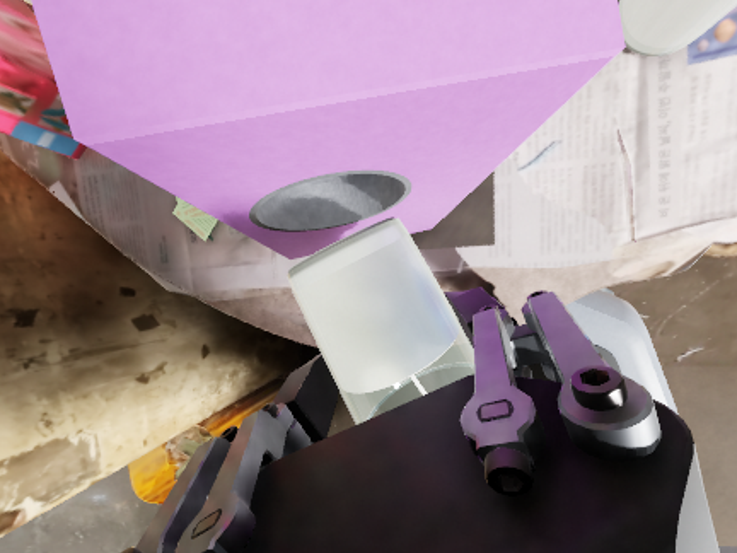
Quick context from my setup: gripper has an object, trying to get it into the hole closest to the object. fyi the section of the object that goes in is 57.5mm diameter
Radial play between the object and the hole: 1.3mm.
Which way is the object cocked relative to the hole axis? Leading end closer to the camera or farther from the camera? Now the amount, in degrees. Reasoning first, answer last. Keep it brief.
If it were straight, the object would be seen about 80° from end-on
It's seen about 86° from end-on
Its back end leans 86 - 80 = 6° farther from the camera, so its leading end points closer to the camera
=> Closer, 6°

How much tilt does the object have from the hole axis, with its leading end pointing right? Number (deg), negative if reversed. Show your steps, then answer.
Leading end at [341, 244]
50 mm back along its center line: [393, 343]
If it were straight, that would be at [369, 356]
The difference has a component of 27.0 px right
At about 2.22 px/mm, that's 27.0 / 2.22 = 12.2 mm
Its back end leans asin(12.2 / 50) = 14° that way, so its leading end points left
=> -14

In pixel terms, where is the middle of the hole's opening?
[334, 207]

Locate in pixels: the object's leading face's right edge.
[396, 216]

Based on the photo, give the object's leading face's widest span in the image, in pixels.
126 px

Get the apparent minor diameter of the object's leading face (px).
9 px

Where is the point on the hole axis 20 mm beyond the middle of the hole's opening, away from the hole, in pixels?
[346, 255]

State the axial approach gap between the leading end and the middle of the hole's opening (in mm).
14.6 mm
